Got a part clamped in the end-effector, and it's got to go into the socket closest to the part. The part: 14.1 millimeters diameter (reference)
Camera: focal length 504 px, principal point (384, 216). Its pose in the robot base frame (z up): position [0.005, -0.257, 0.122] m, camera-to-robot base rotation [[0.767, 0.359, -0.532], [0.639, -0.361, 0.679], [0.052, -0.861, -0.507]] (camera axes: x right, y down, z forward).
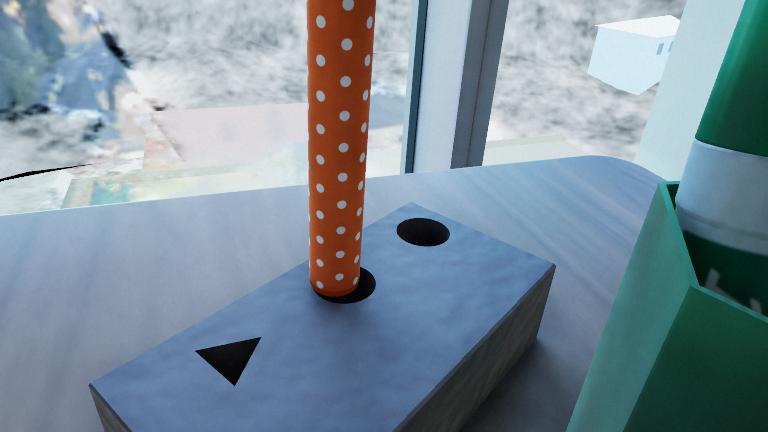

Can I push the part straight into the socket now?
No. Swing the part's top 3.0° away from the viewer, pivoting on its lower end. Shift the part 2.8 mm to the right. Then guide it straight in.
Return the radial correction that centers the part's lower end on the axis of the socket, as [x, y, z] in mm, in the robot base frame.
[1.7, 2.3, 0.0]
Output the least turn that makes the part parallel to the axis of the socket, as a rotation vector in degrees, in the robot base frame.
[-1, -3, 0]
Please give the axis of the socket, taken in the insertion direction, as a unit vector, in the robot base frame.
[0.00, 0.00, -1.00]
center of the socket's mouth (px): (344, 282)
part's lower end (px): (334, 281)
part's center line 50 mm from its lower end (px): (338, 116)
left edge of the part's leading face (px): (309, 281)
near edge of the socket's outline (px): (344, 303)
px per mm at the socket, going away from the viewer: 2.2
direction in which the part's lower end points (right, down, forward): [-0.07, 0.83, 0.55]
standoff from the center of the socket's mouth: 1.0 mm
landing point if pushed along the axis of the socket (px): (334, 284)
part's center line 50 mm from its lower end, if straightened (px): (334, 112)
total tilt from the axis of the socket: 3.2°
